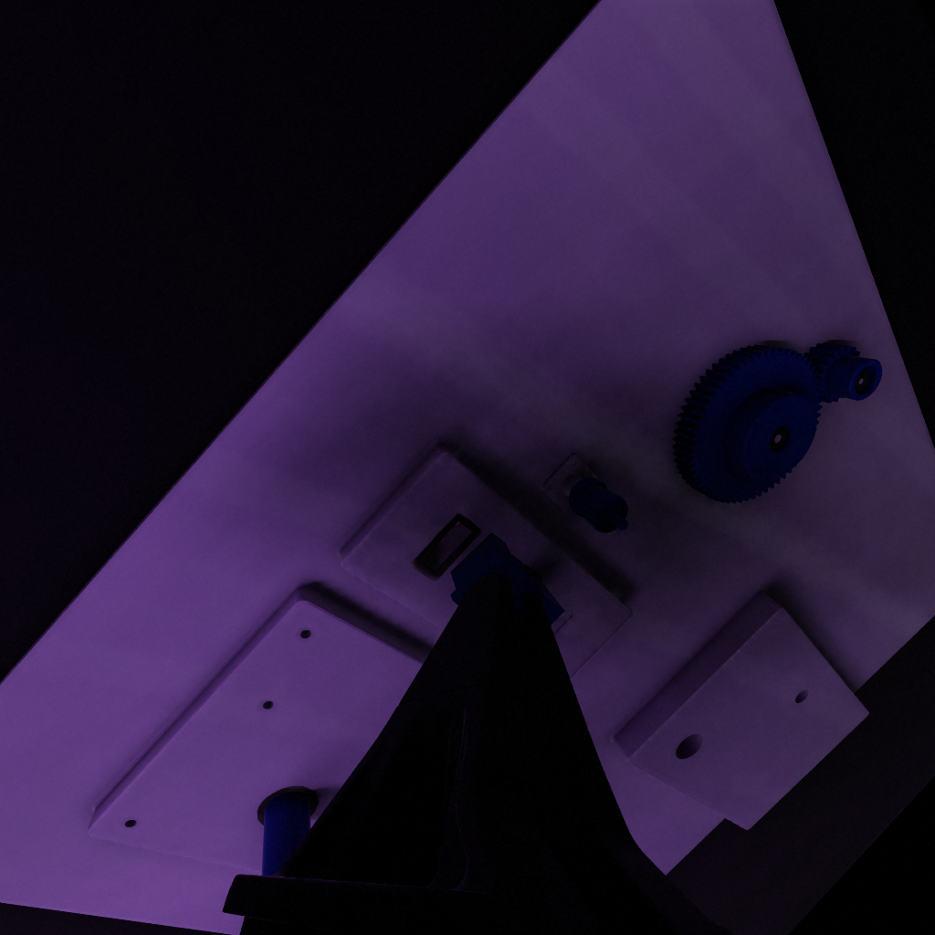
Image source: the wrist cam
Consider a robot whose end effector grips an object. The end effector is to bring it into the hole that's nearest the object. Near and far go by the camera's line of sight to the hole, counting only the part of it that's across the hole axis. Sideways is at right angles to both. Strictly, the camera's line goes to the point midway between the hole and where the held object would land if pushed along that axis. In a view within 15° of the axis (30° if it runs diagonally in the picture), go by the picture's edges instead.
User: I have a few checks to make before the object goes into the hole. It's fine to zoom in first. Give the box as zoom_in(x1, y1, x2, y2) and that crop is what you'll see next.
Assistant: zoom_in(400, 450, 540, 590)
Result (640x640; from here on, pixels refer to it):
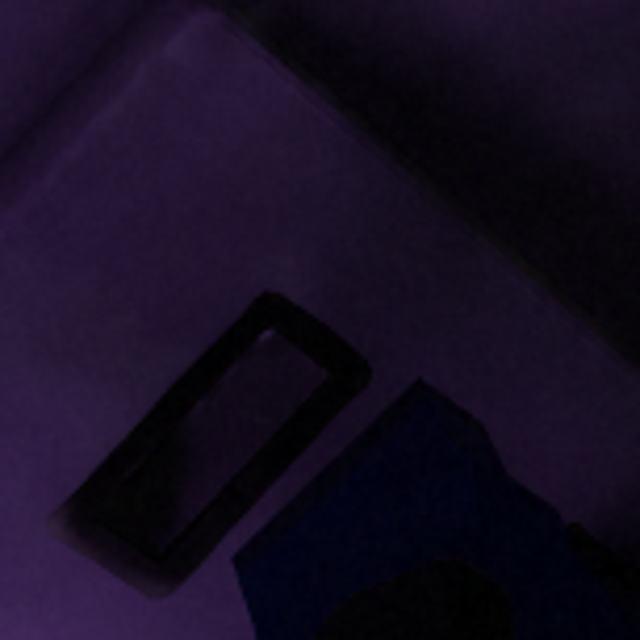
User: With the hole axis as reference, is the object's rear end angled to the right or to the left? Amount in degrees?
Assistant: Left, 6 deg
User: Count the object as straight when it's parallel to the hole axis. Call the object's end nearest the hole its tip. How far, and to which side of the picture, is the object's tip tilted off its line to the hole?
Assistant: 6° to the right
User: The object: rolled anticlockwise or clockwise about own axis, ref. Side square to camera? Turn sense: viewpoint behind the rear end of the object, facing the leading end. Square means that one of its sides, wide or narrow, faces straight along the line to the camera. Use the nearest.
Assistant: Anticlockwise
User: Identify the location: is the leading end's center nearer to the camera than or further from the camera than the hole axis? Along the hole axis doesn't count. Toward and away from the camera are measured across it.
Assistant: Nearer
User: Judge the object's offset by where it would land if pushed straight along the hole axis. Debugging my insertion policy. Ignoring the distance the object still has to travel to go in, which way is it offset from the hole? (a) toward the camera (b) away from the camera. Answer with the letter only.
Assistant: a
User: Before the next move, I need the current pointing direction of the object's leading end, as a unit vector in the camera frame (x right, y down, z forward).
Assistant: [-0.24, -0.48, 0.84]
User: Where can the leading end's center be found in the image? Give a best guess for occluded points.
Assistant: (355, 490)
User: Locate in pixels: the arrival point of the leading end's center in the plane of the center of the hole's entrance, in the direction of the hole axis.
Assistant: (285, 378)
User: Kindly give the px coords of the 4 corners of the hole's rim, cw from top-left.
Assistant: (268, 324), (337, 378), (159, 566), (88, 518)
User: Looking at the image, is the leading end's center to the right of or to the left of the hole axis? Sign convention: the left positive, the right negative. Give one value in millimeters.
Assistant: -7.1
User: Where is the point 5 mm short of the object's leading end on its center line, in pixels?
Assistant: (375, 538)
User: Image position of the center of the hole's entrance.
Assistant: (213, 447)
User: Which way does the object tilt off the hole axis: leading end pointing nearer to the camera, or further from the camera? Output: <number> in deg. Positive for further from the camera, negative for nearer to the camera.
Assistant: -5
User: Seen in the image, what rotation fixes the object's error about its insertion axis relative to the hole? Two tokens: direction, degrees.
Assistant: clockwise 2
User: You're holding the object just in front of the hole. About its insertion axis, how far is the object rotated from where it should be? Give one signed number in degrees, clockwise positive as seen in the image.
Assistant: -2°
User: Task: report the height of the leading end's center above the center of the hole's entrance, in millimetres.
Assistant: 15.7 mm
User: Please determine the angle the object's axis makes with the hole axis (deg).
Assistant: 8 deg
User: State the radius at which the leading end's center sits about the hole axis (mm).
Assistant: 7.4 mm
